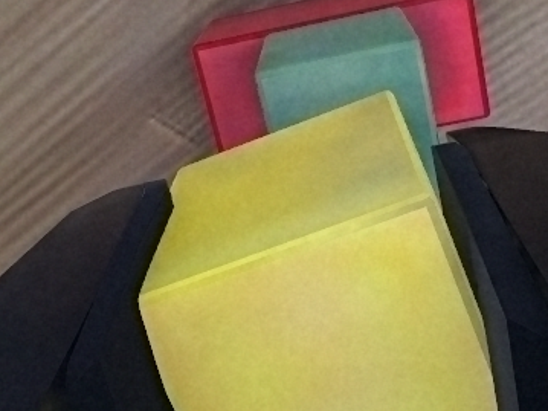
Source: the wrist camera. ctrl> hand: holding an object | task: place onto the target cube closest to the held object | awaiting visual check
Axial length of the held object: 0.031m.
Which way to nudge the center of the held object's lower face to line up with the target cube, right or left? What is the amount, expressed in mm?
5.4 mm right
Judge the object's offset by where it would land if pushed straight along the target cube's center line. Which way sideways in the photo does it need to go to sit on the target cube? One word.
right
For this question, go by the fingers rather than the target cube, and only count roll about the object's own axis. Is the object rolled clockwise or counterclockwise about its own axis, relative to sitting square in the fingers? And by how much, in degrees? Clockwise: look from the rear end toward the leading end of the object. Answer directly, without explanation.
10 deg counterclockwise
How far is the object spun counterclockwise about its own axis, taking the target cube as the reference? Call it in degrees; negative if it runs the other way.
+9
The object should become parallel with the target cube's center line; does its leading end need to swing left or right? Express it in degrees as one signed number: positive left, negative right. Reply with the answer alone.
-1
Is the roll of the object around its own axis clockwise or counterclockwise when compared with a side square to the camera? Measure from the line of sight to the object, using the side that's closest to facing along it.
Counterclockwise
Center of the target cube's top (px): [352, 134]
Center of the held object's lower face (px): [323, 225]
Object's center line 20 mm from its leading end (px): [329, 316]
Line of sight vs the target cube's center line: 21 deg
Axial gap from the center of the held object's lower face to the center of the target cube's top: 33.4 mm
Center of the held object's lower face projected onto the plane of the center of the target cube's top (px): [321, 134]
